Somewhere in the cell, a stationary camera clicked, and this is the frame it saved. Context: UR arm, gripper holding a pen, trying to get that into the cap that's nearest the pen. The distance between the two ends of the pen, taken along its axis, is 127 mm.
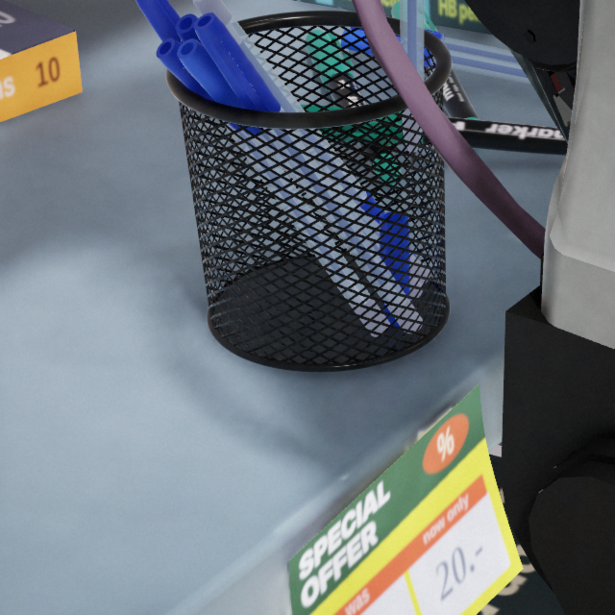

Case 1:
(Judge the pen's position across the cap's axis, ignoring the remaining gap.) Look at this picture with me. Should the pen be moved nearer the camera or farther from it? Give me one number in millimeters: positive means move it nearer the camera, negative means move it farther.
+3.9 mm
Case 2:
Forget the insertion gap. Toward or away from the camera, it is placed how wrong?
Too far away from the camera
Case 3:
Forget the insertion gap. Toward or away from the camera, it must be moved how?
Toward the camera
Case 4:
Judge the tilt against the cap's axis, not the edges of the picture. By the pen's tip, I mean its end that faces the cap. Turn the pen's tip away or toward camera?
toward
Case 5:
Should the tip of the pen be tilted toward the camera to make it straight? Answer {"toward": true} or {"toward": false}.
{"toward": true}
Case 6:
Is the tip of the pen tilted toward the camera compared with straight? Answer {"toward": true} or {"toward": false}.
{"toward": false}
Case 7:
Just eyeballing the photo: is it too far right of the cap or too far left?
It's too far right.
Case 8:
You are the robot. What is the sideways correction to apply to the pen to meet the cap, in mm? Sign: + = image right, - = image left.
-6.6 mm
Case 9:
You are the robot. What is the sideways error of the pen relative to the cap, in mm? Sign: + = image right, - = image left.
+6.6 mm
